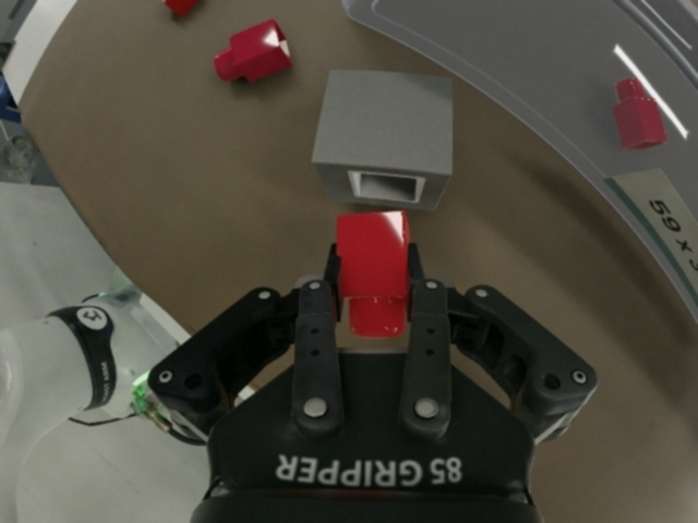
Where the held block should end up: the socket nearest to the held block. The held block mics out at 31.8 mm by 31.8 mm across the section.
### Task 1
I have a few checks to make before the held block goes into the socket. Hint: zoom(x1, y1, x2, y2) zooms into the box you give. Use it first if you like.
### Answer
zoom(300, 100, 600, 400)
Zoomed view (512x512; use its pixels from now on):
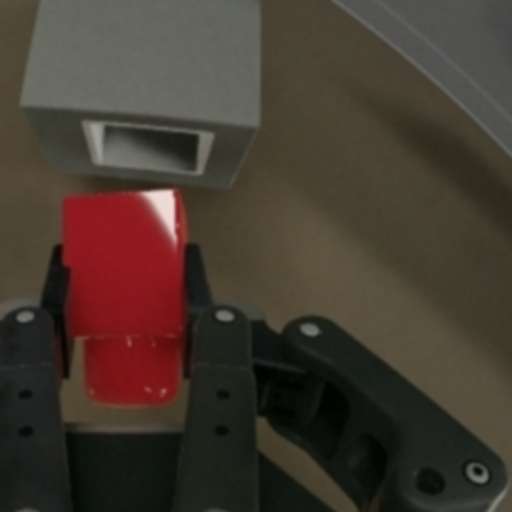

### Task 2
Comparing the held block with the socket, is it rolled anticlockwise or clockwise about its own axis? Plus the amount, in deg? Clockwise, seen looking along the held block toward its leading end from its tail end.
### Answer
8° anticlockwise

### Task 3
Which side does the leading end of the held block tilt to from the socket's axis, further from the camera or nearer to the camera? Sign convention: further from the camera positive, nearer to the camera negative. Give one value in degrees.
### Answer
2

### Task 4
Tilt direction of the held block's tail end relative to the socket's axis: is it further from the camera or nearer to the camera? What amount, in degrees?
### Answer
2° nearer

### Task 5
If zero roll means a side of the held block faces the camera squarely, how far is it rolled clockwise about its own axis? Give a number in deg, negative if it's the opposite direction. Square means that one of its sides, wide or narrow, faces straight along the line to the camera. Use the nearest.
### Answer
-9

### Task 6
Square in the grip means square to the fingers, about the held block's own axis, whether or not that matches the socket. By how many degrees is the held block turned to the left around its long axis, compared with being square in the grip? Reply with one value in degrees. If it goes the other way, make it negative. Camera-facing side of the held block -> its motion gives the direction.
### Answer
9
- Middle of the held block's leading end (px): (129, 208)
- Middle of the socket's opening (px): (147, 149)
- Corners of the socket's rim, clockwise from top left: (89, 123), (206, 134), (196, 172), (99, 162)
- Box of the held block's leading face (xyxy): [61, 187, 186, 224]
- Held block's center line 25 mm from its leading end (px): (130, 292)
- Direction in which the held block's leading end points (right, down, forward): [0.00, -0.99, 0.16]
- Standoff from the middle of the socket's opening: 19.7 mm
